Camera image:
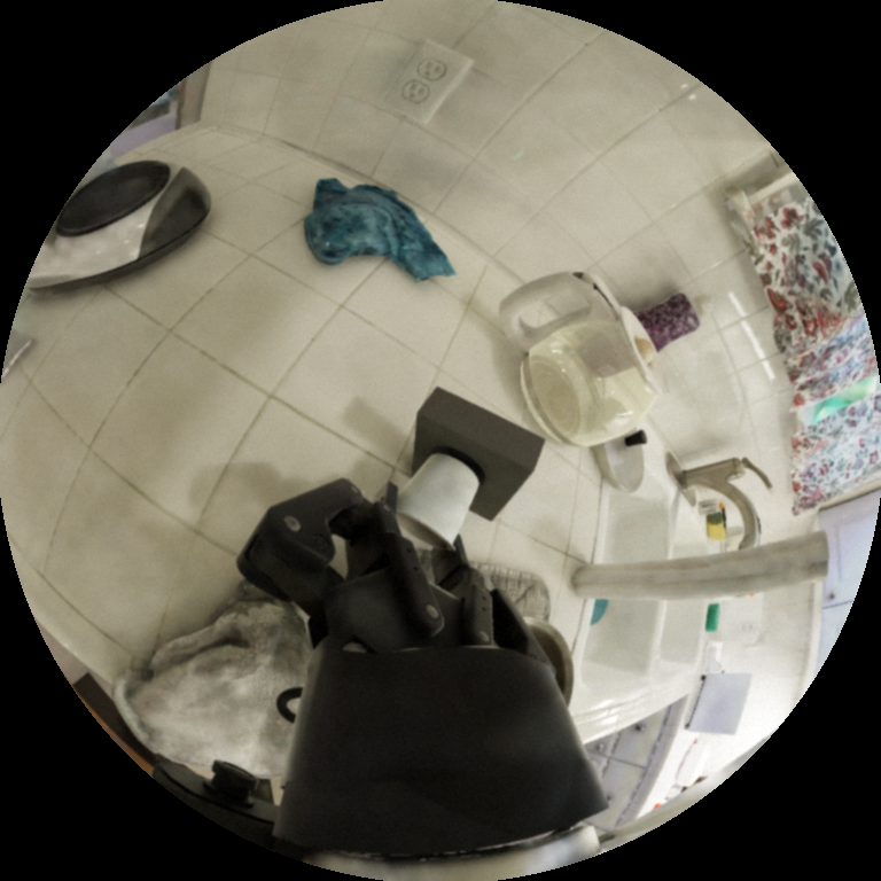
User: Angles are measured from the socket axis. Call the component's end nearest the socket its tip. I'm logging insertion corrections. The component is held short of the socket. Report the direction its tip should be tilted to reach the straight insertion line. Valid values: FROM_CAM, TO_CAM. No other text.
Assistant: FROM_CAM
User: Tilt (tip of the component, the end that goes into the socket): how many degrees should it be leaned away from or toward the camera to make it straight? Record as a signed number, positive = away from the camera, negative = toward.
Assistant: 4.3°
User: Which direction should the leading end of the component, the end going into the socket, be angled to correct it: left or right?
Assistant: left
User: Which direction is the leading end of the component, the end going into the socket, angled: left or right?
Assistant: right
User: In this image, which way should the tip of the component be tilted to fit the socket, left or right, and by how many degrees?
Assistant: Left, 1.9 degrees
